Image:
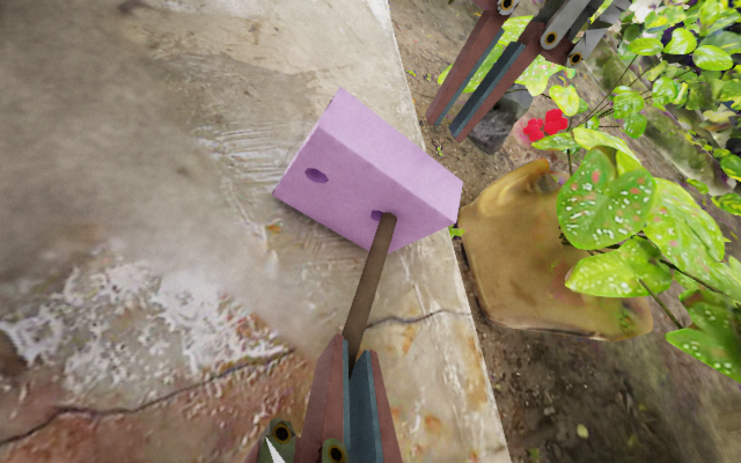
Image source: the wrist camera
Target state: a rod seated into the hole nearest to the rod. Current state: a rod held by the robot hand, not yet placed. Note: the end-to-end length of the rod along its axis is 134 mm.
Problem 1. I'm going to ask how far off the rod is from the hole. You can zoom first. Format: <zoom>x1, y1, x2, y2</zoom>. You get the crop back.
<zoom>320, 170, 440, 290</zoom>
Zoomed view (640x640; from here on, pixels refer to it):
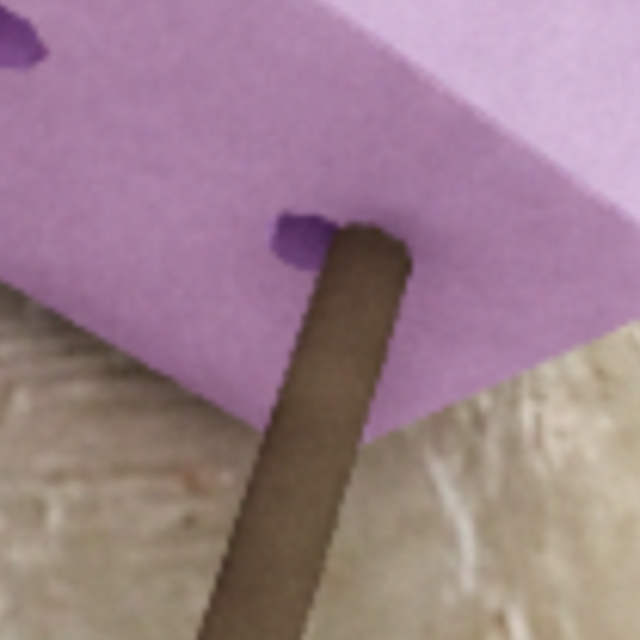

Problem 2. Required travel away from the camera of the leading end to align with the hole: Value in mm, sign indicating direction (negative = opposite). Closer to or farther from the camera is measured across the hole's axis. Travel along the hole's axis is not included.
6

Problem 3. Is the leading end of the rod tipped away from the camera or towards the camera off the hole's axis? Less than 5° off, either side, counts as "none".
away
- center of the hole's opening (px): [319, 247]
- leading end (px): [372, 249]
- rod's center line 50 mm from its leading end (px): [281, 536]
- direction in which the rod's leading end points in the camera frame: [0.26, -0.74, 0.62]
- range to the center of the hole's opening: 24.0 cm
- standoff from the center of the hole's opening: 1 mm
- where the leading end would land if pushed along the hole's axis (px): [374, 242]
